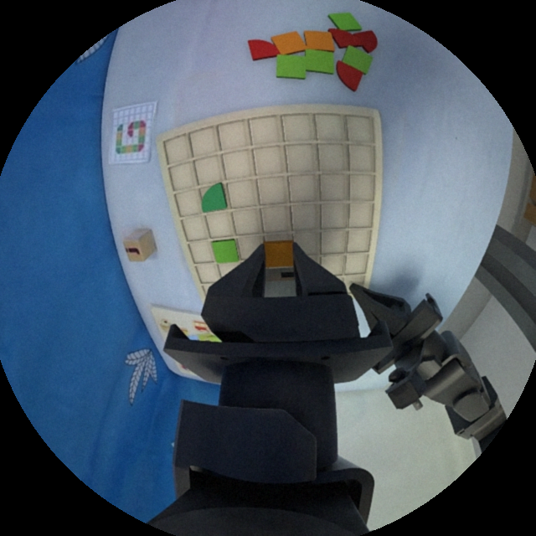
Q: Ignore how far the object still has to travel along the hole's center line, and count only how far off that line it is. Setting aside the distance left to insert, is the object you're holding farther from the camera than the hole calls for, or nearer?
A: Farther
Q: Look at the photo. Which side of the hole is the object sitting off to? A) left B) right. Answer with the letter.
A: A
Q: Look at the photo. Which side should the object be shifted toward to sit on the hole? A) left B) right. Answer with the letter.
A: B
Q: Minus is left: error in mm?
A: -13.4 mm
